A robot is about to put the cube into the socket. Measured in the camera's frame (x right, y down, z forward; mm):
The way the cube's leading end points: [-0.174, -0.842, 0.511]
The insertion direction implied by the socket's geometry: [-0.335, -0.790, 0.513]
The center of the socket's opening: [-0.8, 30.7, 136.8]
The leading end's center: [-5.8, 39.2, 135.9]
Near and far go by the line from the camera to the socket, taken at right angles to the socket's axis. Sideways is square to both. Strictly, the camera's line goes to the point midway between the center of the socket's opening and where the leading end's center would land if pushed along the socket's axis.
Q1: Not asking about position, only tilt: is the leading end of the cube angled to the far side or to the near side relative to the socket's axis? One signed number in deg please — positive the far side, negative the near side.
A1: -1

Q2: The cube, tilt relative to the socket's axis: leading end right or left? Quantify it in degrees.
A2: 10° right

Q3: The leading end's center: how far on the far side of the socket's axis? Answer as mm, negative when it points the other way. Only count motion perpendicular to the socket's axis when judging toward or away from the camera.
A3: 3

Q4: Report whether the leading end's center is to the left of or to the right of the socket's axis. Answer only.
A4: left
